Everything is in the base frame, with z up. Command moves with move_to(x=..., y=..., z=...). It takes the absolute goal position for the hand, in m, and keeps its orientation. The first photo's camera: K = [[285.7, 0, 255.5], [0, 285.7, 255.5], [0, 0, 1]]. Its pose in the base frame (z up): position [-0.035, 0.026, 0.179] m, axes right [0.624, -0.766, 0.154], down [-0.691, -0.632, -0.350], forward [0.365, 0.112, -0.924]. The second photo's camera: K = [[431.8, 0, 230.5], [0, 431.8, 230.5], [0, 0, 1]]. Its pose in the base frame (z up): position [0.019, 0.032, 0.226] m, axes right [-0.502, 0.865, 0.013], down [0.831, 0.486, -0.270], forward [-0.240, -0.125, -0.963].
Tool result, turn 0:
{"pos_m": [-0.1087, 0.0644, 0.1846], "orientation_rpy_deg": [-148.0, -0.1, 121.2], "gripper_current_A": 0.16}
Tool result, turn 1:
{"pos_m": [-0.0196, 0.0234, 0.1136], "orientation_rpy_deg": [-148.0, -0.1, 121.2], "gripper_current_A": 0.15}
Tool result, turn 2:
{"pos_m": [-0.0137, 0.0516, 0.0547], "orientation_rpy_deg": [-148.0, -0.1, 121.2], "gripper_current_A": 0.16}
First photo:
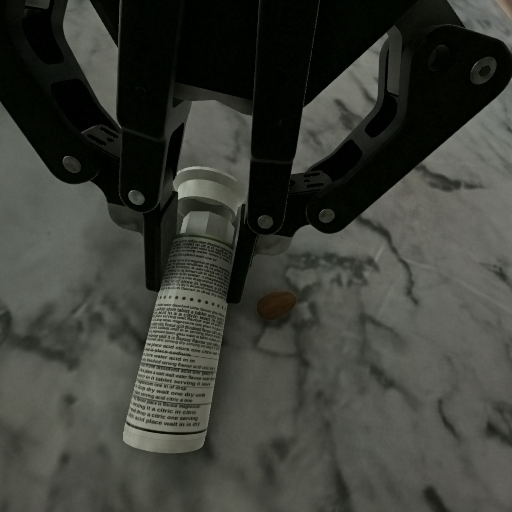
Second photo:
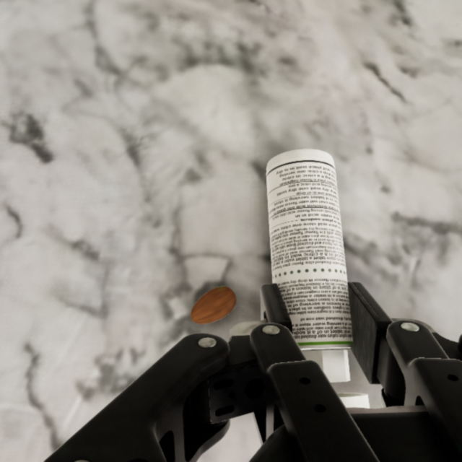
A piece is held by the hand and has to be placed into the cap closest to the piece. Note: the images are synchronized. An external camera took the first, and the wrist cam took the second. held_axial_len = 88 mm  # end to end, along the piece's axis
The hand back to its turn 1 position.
move_to(x=-0.0196, y=0.0234, z=0.1136)

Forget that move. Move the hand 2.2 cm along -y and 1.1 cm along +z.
move_to(x=-0.0137, y=0.0296, z=0.0657)
